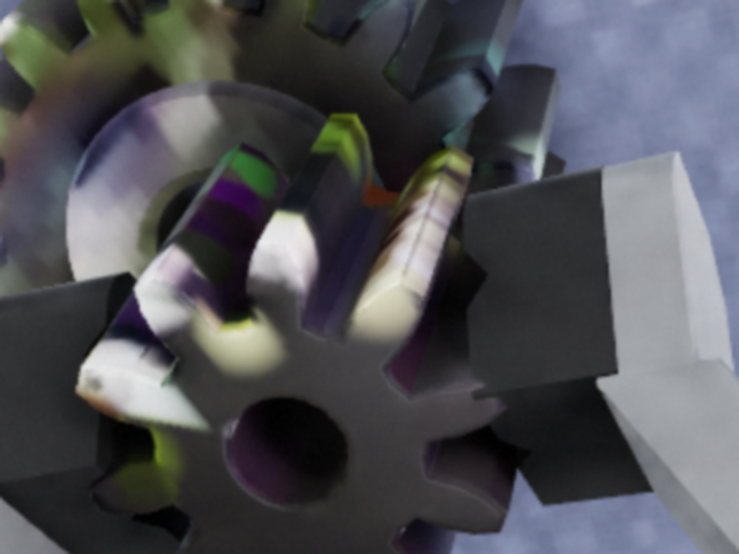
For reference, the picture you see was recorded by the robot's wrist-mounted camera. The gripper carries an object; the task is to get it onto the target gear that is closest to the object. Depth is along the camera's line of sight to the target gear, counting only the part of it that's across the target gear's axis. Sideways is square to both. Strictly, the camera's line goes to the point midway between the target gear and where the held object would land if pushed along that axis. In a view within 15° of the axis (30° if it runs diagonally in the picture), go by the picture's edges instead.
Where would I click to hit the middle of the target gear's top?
(225, 252)

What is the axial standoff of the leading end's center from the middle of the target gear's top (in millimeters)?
2.5

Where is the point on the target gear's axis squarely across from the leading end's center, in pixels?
(217, 265)

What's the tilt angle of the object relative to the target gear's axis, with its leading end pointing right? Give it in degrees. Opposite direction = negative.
1

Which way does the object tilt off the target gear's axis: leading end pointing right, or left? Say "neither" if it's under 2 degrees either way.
neither

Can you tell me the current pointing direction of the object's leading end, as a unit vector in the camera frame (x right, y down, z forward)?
[0.21, -0.42, 0.88]

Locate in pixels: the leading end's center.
(355, 294)

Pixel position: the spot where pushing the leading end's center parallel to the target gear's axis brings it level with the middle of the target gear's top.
(361, 281)
